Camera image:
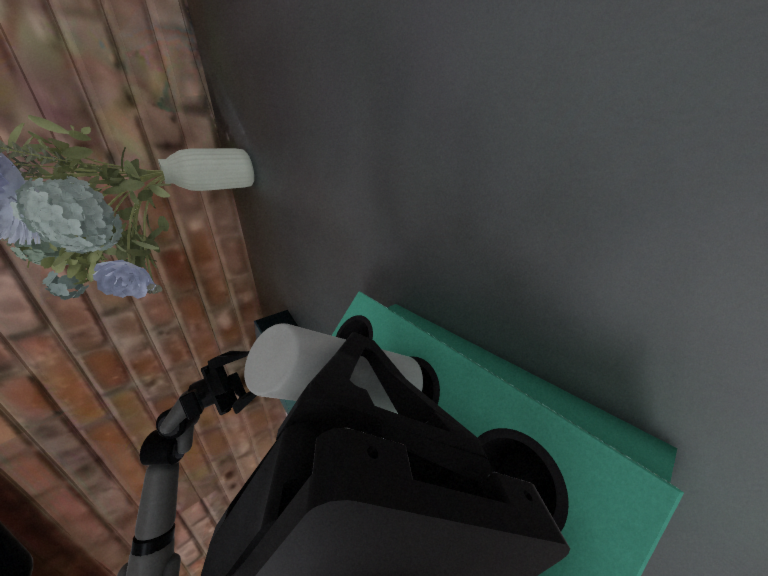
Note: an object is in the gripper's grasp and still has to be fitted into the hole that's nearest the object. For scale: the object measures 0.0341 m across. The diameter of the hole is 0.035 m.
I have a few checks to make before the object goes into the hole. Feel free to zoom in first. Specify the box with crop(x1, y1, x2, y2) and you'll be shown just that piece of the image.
crop(200, 210, 510, 520)
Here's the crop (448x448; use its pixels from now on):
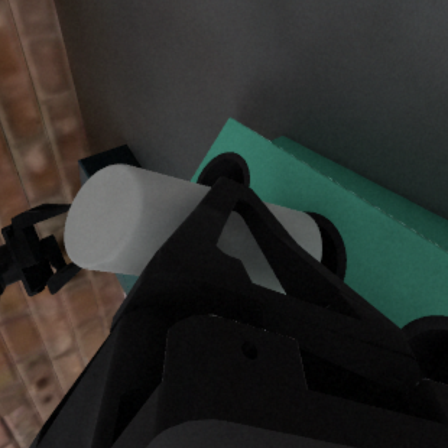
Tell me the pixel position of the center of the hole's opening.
(301, 261)
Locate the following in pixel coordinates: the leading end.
(295, 251)
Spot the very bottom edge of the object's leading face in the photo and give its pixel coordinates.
(288, 293)
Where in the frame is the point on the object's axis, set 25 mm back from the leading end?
(248, 242)
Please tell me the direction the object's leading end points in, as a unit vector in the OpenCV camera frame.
[0.80, 0.33, 0.51]
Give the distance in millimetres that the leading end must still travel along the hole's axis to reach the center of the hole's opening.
5.0 mm
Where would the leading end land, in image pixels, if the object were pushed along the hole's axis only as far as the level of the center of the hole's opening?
(302, 253)
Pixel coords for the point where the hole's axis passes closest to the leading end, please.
(295, 259)
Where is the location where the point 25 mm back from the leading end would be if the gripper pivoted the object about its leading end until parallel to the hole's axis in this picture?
(260, 241)
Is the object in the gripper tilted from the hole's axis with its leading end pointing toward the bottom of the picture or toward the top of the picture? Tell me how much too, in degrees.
4° up
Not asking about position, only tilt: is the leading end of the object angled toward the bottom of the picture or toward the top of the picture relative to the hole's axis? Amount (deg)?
4° up
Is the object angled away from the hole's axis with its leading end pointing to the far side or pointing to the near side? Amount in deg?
15° to the near side
